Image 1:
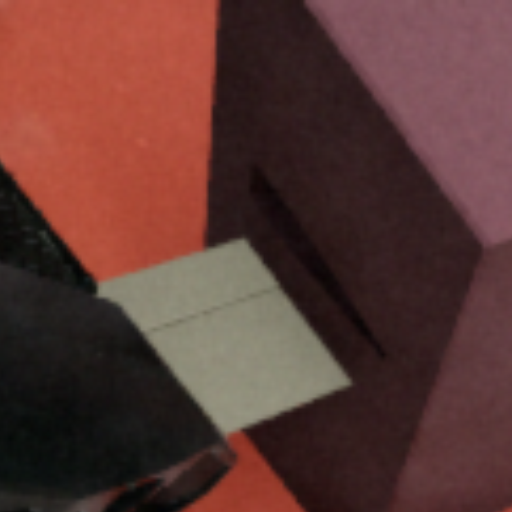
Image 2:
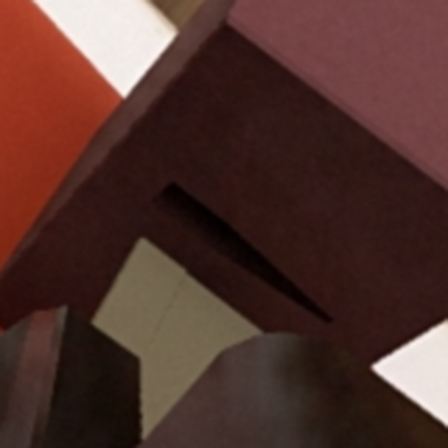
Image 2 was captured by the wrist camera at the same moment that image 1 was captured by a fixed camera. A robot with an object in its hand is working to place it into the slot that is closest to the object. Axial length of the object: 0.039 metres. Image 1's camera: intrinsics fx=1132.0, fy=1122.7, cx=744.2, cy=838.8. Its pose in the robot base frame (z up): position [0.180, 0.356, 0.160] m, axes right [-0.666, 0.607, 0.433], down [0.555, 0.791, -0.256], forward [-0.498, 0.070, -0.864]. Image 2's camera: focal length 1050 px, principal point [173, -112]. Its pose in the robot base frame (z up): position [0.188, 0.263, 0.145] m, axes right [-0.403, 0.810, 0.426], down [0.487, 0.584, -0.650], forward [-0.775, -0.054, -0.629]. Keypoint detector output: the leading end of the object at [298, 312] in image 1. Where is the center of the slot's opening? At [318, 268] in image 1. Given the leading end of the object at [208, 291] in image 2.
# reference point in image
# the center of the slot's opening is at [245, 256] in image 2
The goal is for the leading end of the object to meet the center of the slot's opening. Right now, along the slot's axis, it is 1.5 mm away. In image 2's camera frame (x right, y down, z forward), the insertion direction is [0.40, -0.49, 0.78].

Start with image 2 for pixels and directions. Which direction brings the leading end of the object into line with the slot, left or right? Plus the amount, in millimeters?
2.1 mm right
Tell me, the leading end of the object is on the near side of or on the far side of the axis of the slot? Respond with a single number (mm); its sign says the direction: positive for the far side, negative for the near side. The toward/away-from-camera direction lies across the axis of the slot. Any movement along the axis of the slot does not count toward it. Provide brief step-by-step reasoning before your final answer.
Image 2: leading end at [208, 291], slot at [245, 256]
Image 1: leading end at [298, 312], slot at [318, 268]
Let g be the gap along the axis, d the offset away from image 2's camera, and s the offset to the right in image 2
s ≈ -2.1 mm
In image 2 it looks 5.3 mm out along the axis: 0.8 g + 0.6 d + 0.01 s = 5.3
In image 1 it looks 3.4 mm across the axis (down is positive): 0.71 d + 0.7 s = 3.4
Solving: g = 1.5 mm, d = 6.9 mm
So: 6.9
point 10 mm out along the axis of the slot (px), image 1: [237, 297]
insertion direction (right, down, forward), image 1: [0.67, -0.56, 0.50]
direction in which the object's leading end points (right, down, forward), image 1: [0.66, -0.55, 0.51]
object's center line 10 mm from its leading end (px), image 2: [173, 364]
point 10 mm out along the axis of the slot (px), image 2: [211, 330]
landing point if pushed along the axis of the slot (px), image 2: [213, 280]
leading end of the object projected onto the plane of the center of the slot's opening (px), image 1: [309, 308]
